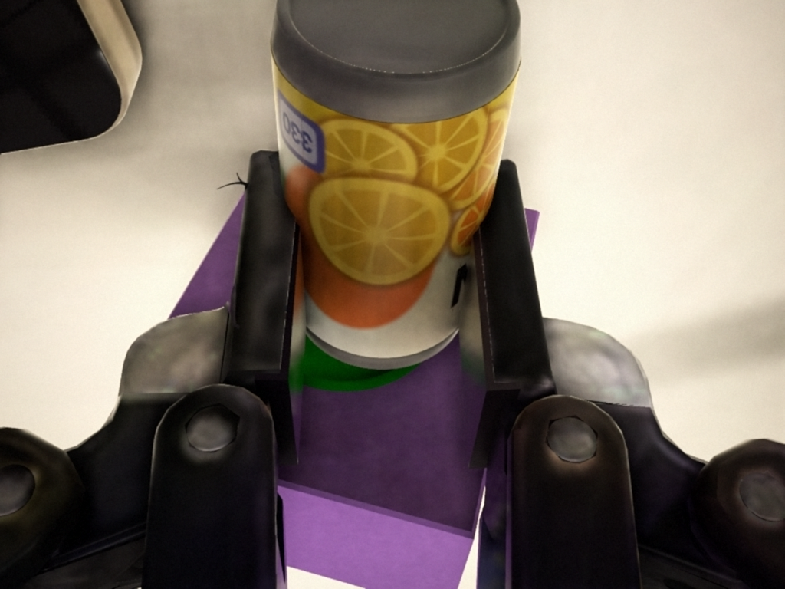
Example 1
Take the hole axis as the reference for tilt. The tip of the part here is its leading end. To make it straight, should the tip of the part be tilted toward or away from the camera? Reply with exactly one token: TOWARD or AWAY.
TOWARD

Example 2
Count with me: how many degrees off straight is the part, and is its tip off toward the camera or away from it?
4.1 degrees, away from the camera.

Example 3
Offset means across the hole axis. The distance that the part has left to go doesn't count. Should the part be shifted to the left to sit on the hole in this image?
Yes

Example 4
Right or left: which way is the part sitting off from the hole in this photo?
right

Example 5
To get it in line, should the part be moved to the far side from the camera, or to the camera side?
To the far side from the camera, 3.9 mm.

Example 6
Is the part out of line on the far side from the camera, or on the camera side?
On the camera side, 3.9 mm.
